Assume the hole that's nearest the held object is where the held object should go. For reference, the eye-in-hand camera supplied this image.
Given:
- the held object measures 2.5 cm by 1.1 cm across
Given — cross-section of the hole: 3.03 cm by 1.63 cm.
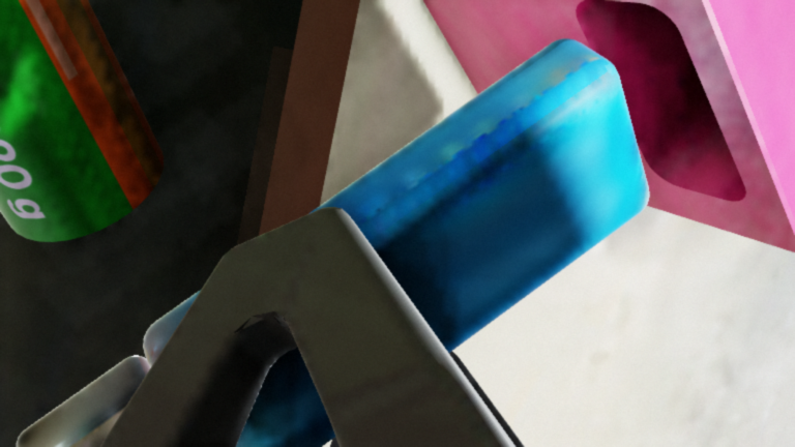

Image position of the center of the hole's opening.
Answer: (661, 104)

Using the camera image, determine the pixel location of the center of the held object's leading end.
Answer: (616, 118)

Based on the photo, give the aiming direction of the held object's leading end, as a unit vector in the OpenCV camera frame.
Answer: [0.81, -0.58, 0.10]

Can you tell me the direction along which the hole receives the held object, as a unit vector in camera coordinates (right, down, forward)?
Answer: [0.70, -0.67, 0.23]

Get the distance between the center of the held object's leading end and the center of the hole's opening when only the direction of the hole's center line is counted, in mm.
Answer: 5.4 mm

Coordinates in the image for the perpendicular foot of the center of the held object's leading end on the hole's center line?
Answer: (632, 133)

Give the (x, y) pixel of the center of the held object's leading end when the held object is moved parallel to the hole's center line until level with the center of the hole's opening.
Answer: (645, 89)

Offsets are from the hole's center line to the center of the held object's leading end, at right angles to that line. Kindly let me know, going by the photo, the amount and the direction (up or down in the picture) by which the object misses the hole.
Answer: Up, 2.6 mm

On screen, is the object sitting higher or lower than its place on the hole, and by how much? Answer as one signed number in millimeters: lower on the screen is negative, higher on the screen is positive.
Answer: +2.6 mm

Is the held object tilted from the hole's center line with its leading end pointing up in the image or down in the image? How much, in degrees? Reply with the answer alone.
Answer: down, 8.8°

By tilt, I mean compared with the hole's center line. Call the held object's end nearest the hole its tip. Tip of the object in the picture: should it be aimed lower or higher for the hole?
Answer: higher

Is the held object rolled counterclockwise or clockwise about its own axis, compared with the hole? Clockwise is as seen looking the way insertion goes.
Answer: clockwise

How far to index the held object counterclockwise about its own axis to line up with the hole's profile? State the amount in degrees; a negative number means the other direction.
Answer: 13.4

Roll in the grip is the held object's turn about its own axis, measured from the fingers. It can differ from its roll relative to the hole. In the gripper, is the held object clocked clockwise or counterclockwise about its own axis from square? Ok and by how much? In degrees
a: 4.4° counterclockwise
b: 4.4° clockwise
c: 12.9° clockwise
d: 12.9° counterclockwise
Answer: b

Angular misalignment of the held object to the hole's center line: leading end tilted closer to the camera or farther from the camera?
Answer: closer

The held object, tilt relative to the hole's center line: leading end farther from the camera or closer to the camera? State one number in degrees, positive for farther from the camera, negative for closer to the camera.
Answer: -6.7
